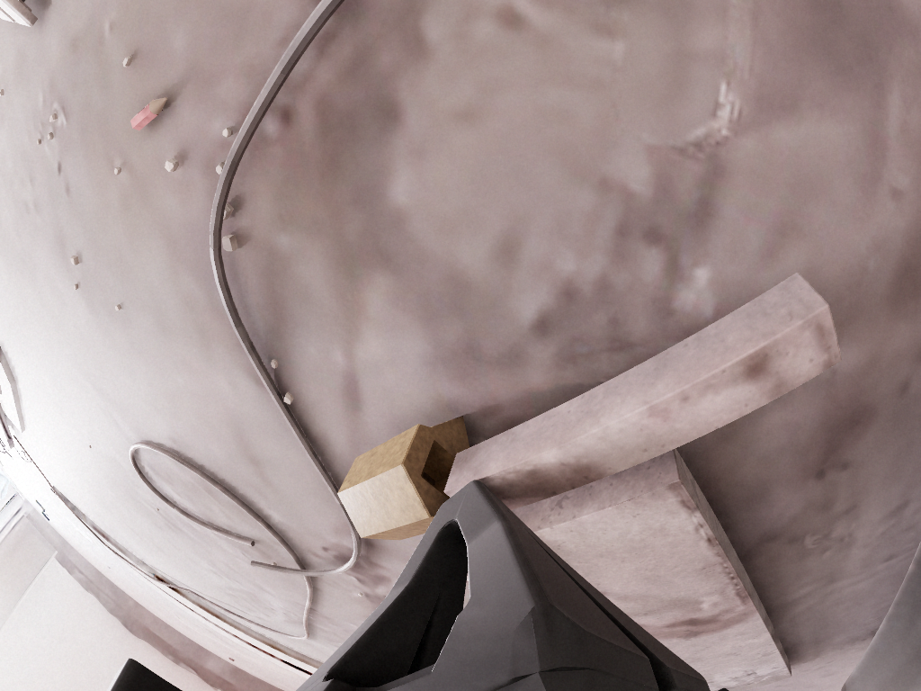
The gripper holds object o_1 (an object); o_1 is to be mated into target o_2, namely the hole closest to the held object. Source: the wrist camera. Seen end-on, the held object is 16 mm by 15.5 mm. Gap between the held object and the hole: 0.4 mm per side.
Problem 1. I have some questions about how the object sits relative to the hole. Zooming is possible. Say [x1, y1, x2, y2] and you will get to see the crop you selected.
[350, 340, 670, 660]
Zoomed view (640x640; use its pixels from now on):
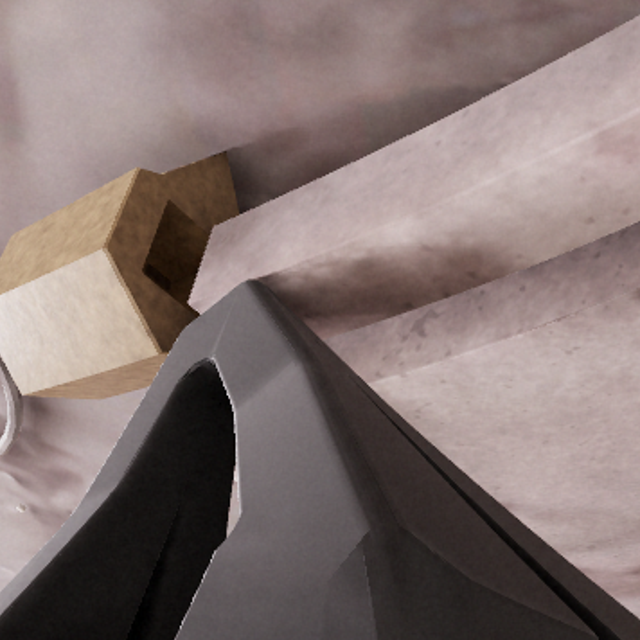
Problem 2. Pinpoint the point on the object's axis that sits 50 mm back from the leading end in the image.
(528, 172)
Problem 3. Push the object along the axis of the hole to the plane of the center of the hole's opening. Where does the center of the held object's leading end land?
(190, 310)
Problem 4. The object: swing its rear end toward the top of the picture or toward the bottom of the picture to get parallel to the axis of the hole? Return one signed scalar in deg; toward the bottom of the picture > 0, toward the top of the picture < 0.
-1
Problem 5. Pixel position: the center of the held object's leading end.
(235, 293)
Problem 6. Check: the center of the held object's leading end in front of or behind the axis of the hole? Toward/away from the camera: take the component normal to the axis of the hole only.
in front
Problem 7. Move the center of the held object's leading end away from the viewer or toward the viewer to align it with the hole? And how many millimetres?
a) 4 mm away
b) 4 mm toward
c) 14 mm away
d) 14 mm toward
a
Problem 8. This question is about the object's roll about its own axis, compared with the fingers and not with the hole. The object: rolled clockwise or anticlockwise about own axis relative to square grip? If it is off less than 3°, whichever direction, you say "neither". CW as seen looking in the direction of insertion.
neither
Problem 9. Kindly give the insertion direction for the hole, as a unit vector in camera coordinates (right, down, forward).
[-0.72, 0.48, 0.50]
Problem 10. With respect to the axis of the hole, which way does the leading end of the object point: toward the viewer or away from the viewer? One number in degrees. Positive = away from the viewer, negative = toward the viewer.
2
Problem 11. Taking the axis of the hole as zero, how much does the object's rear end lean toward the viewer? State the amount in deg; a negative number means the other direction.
2
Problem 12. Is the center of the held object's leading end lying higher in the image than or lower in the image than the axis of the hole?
lower
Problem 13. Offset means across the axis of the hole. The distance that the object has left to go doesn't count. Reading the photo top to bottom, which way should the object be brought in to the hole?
Toward the top
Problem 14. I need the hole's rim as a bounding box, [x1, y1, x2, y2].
[141, 198, 233, 330]
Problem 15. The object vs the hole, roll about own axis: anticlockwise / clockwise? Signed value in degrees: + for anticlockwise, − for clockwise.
0
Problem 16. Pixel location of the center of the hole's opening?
(190, 264)
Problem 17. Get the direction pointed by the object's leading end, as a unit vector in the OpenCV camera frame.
[-0.71, 0.47, 0.53]
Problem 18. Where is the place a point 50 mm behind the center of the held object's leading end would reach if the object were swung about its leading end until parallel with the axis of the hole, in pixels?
(530, 166)
